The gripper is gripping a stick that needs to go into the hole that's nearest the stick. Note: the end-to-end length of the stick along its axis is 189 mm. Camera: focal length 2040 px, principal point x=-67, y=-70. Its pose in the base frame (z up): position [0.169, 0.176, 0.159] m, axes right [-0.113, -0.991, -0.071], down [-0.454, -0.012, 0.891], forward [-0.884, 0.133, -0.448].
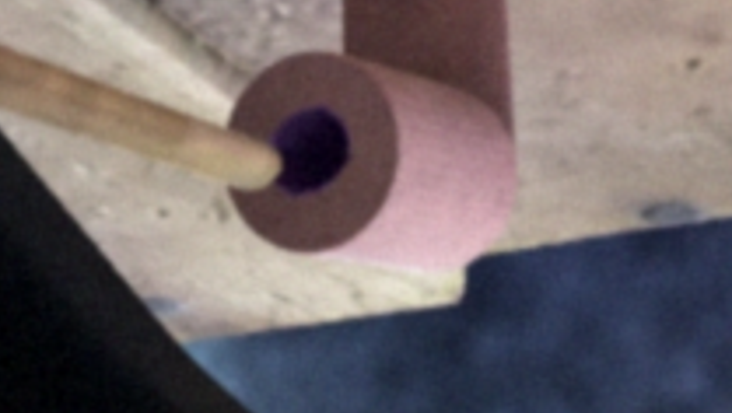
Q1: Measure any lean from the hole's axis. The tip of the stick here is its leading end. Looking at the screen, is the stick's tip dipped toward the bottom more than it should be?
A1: Yes
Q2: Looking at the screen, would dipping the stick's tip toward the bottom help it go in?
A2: No
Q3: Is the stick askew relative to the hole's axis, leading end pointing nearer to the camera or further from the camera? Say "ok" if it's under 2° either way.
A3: ok
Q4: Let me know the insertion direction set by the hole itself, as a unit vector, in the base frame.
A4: [-0.81, -0.55, -0.20]
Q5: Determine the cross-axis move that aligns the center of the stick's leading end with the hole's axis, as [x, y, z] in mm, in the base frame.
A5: [1.0, -0.8, -1.7]
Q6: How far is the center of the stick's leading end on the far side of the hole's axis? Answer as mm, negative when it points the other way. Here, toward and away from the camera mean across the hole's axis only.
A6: 0.5
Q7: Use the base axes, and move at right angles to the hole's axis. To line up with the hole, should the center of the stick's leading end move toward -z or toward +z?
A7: -z
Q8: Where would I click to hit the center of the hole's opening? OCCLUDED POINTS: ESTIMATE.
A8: x=307, y=151
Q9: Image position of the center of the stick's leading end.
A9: x=258, y=167
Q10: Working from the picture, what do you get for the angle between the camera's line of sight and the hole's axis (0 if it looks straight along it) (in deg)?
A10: 31
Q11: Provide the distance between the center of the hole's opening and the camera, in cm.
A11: 16.8 cm
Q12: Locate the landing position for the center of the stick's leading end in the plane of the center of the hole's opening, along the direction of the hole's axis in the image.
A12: x=297, y=175
